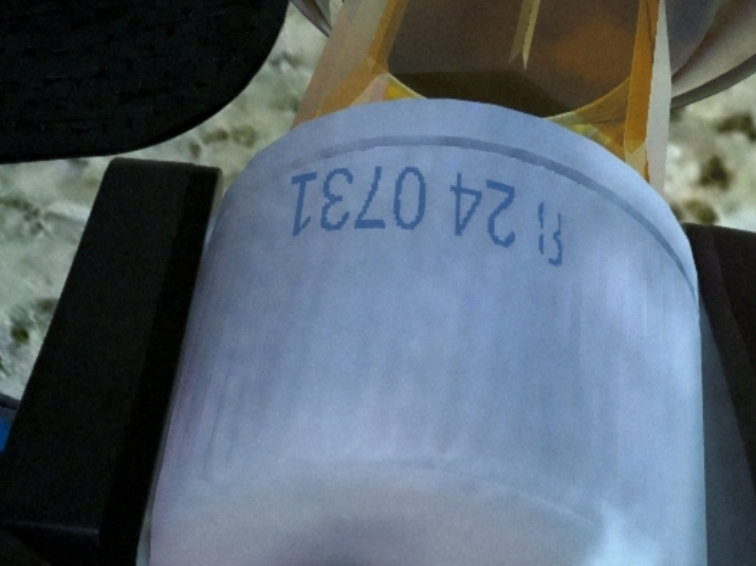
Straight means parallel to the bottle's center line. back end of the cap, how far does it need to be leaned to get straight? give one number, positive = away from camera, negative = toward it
-6°
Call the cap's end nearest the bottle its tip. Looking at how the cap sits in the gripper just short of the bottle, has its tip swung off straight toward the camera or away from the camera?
Its tip has swung 6° toward the camera.
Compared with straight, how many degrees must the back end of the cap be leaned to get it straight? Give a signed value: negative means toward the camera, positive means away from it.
-6°
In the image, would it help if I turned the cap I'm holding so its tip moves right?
Yes
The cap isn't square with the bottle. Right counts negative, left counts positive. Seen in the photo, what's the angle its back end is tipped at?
-5°
